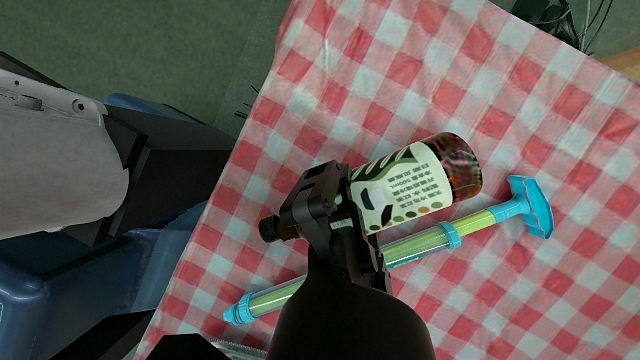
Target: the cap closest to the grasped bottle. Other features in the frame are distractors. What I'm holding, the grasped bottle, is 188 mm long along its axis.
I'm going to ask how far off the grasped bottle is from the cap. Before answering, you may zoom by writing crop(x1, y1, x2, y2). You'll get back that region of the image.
crop(230, 190, 330, 290)
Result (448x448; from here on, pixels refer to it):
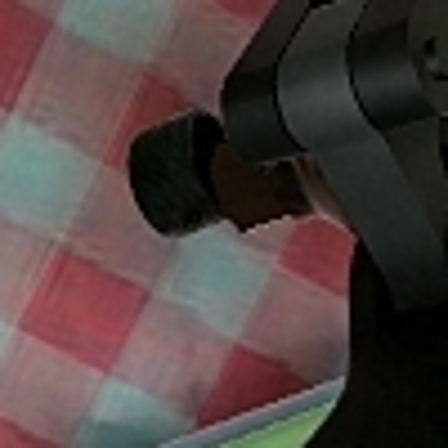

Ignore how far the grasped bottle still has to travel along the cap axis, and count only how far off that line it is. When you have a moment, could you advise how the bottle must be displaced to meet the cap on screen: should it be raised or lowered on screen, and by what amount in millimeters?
Raised, 7.9 mm

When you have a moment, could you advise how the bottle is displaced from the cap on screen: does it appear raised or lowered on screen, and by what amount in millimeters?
Lowered, 7.9 mm

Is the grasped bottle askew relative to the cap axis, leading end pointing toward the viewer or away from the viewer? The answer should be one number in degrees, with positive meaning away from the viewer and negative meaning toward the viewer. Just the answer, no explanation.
4

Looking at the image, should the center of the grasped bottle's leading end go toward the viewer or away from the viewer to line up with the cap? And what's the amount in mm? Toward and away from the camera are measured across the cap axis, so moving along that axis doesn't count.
Hard to tell from this view: somewhere between 6.0 mm toward and 6.0 mm away. I'd look again from closer, or from another side.

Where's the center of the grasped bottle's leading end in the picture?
(235, 187)

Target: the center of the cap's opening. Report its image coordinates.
(216, 160)

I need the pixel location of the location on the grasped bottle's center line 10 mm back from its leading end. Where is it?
(271, 173)

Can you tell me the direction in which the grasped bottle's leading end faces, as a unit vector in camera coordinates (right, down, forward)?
[-0.90, 0.39, 0.18]

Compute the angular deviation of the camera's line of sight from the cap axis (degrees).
67

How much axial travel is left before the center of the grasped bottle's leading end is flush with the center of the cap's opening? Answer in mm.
3.2 mm

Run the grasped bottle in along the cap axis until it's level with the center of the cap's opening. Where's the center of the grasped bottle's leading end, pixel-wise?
(223, 192)
